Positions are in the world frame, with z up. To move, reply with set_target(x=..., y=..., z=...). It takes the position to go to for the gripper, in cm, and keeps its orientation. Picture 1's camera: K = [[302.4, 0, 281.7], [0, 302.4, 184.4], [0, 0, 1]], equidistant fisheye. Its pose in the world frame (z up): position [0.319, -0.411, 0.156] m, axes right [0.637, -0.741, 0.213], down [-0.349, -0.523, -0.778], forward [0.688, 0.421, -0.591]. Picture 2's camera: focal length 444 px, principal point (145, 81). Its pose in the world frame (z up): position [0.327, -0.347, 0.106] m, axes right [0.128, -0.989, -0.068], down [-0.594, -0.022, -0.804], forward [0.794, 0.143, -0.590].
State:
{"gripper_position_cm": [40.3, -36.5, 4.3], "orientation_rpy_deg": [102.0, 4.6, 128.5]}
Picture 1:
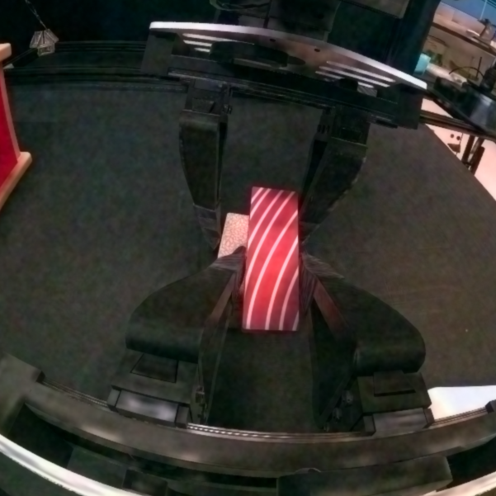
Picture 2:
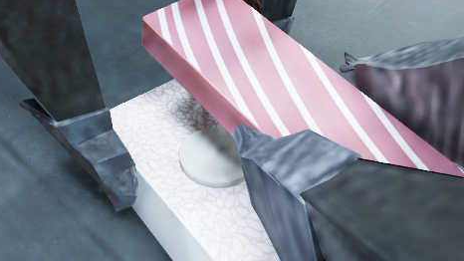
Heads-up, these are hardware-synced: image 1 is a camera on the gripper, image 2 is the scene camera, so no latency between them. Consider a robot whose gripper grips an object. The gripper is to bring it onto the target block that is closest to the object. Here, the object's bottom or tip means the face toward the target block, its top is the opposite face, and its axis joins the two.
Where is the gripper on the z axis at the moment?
4.3

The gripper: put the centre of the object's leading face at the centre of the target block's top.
set_target(x=40.6, y=-35.0, z=3.0)

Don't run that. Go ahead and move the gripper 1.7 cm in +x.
set_target(x=42.0, y=-36.5, z=4.3)
